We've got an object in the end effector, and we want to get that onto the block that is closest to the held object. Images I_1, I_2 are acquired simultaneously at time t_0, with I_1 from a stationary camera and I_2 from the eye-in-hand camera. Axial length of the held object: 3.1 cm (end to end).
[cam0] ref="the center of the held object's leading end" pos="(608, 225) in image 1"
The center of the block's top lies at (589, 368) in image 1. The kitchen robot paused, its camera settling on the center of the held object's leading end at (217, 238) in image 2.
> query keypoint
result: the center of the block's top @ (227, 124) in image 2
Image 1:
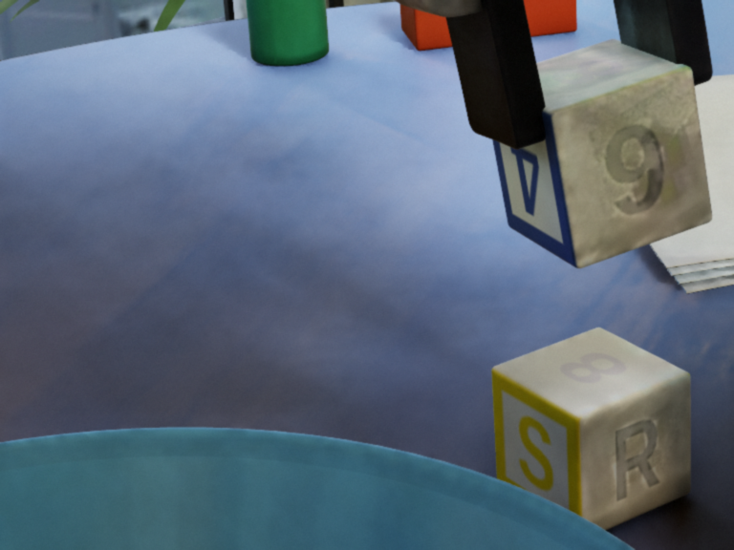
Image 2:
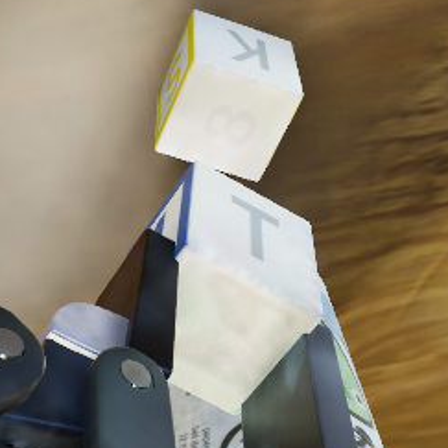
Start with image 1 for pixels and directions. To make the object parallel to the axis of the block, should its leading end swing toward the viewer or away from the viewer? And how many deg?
0.7 deg away
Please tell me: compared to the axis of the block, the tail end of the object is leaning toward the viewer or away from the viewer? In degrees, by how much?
0.7 deg away
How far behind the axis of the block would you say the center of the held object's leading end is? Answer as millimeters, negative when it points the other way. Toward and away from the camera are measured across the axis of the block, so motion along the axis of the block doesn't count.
-7.0
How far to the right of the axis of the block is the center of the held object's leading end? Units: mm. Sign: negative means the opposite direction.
4.3
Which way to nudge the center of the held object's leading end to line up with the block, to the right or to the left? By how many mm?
4.3 mm left
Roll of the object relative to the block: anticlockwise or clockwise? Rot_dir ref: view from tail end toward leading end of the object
clockwise
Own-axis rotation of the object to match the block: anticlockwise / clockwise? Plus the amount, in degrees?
10.5 deg anticlockwise
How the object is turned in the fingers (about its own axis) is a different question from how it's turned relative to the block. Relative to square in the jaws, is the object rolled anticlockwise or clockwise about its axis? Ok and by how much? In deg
0.4 deg anticlockwise
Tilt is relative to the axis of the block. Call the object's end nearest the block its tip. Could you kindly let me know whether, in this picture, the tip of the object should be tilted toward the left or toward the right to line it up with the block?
The tip should be tilted toward the left.
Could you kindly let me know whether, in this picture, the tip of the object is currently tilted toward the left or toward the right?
The tip is tilted toward the right.
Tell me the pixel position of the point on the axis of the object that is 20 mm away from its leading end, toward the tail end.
(593, 128)
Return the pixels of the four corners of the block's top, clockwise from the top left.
(488, 365), (599, 323), (693, 372), (579, 418)
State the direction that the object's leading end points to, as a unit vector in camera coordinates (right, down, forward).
[0.19, 0.90, 0.38]
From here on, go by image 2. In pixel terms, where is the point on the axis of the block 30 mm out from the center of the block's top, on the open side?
(234, 199)
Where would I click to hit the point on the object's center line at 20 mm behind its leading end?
(215, 296)
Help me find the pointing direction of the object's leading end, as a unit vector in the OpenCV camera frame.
[0.05, -0.40, 0.92]
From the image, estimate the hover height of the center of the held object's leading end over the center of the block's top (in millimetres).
34.7
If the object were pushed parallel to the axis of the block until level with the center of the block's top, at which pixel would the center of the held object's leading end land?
(212, 148)
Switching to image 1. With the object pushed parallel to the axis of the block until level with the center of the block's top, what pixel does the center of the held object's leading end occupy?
(611, 384)
